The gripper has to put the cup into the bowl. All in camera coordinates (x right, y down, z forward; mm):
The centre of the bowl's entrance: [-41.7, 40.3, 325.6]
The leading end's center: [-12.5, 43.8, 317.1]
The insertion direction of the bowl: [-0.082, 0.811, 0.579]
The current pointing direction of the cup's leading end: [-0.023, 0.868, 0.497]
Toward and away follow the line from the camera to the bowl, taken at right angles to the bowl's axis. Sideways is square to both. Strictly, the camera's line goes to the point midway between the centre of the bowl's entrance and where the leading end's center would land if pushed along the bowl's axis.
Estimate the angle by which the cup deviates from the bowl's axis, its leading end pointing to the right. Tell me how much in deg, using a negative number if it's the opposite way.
3
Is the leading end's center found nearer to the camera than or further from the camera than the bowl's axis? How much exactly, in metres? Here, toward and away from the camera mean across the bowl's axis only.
nearer, 0.0100 m
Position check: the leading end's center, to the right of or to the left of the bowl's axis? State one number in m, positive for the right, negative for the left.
0.0285
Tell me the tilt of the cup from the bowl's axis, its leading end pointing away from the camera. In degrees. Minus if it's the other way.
-6
